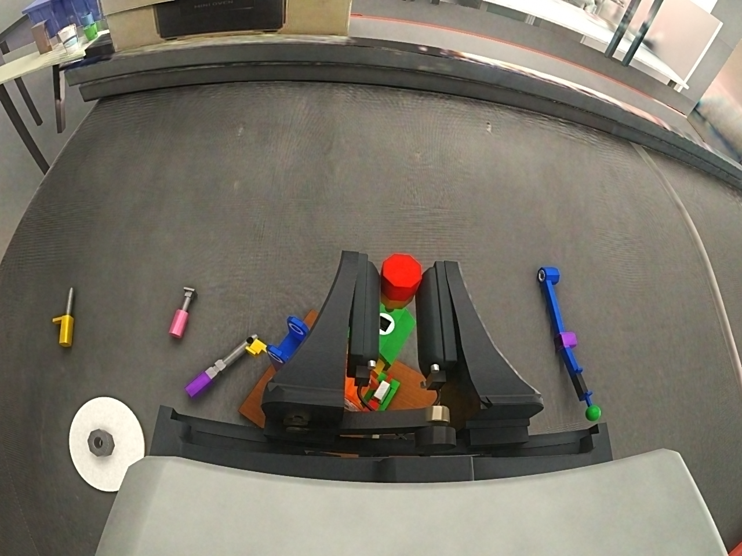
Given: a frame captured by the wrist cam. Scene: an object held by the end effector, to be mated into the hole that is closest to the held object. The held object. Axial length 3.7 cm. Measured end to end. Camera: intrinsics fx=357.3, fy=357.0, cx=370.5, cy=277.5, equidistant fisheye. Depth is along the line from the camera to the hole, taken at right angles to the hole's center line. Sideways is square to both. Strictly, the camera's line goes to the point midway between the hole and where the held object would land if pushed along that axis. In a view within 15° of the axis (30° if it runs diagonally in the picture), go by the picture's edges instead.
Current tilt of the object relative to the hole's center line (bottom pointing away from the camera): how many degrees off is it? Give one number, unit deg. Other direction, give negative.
-1.2
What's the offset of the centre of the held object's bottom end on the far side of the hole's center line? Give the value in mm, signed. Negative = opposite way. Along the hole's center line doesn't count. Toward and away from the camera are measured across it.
-3
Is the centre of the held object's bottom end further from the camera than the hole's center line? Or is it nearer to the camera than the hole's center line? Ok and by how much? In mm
3 mm nearer
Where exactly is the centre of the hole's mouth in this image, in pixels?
x=383, y=323
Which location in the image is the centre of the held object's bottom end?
x=388, y=309
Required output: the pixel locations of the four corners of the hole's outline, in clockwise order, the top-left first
x=380, y=316, x=391, y=322, x=385, y=331, x=375, y=325
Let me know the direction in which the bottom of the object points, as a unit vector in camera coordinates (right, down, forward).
[-0.11, 0.51, 0.85]
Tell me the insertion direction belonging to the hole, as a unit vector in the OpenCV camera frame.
[-0.12, 0.49, 0.86]
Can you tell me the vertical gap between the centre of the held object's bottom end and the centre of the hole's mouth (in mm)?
25
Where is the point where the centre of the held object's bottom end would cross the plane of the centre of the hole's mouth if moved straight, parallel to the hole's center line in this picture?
x=381, y=327
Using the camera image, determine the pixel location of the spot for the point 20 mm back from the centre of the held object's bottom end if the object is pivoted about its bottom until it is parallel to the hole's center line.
x=396, y=291
